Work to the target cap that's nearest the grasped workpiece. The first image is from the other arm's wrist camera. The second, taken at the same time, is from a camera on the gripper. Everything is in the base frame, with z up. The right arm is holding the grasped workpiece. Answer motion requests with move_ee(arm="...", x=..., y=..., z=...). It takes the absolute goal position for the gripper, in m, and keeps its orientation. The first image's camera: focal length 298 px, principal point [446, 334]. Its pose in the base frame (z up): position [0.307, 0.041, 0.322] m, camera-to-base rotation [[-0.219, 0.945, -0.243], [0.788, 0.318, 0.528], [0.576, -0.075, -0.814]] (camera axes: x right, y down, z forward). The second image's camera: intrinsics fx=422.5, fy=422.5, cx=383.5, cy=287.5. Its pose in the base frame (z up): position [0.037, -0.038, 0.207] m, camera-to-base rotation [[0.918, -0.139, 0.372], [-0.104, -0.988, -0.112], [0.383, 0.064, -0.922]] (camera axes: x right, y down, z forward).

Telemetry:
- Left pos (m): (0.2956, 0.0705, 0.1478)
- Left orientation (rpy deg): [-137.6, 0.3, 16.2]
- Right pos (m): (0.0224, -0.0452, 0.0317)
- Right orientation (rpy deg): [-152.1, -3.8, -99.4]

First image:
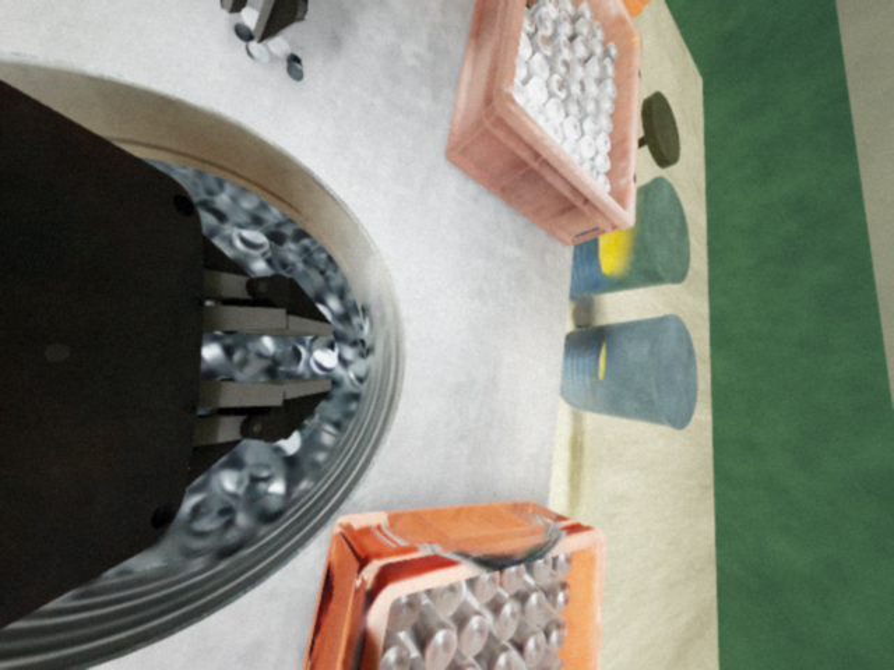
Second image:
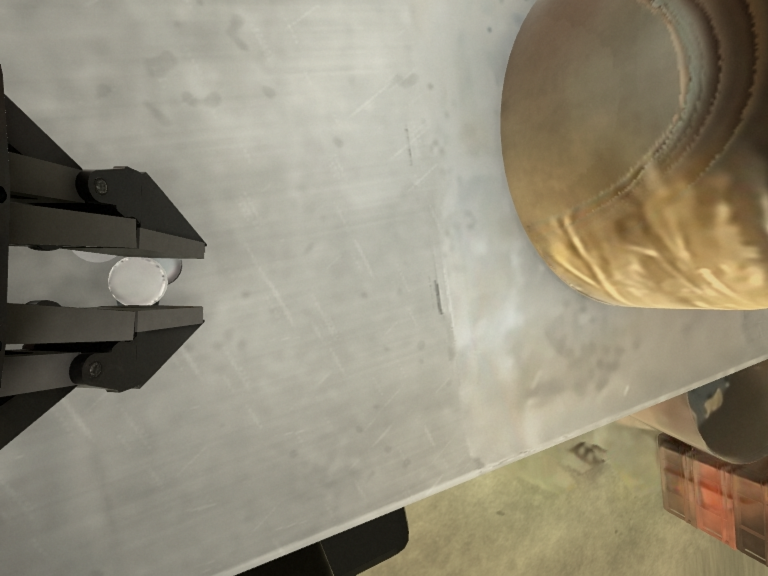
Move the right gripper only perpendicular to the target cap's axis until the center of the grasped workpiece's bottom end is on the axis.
move_ee(arm="right", x=0.0269, y=-0.0395, z=0.0317)
